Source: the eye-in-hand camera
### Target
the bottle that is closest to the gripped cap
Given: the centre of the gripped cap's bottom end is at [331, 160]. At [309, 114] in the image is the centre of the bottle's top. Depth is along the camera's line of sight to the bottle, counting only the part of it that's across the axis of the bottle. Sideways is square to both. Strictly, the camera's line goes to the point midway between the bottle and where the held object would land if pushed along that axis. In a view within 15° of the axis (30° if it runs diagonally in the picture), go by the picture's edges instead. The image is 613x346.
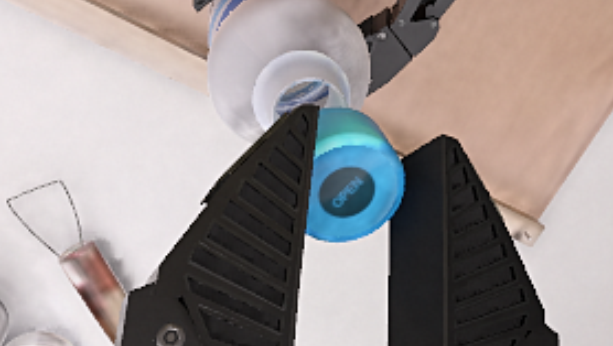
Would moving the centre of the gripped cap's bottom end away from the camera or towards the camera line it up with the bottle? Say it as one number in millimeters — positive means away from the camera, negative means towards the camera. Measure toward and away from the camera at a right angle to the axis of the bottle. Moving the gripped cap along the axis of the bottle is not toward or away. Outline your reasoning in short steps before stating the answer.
Leading end at [331, 160], bottle at [309, 114]
Gap along the axis ≈ 30.2 mm
Pushed straight on, it lands at [313, 121]
Its miss has a component of 7.7 px away from the camera
Scale that way ≈ 2.96 px/mm
Offset = 7.7 / 2.96 = 2.6 mm
=> -2.6
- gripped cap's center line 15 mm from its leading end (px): [345, 188]
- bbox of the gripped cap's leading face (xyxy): [273, 106, 386, 210]
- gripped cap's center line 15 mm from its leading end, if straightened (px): [343, 185]
